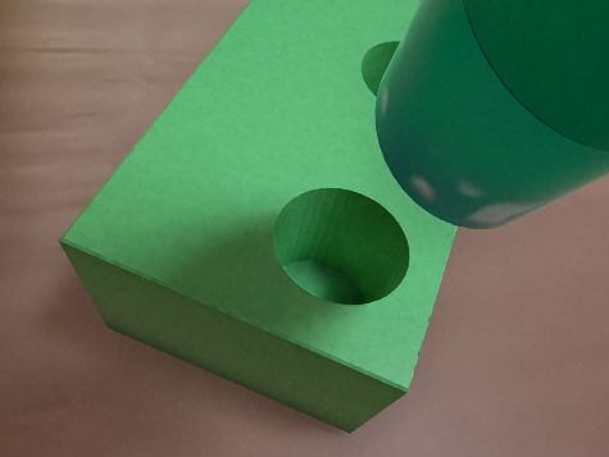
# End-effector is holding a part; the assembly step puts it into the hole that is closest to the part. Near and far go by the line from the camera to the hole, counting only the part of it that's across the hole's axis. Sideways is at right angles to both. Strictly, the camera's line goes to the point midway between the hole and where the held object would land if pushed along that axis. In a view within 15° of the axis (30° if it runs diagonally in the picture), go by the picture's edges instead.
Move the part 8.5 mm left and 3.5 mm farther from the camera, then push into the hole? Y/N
No. Tilt the part's rear end 10 deg left and 14 deg farther from the camera, pivoting on its leading end. Then make that move, and guide it straight in.
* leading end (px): (466, 134)
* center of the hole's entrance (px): (342, 243)
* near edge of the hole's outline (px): (313, 295)
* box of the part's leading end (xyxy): [372, 37, 552, 232]
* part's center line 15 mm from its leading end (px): (579, 20)
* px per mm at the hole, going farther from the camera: 4.2
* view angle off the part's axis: 46 deg
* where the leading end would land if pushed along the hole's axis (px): (376, 277)
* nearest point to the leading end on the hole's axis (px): (411, 85)
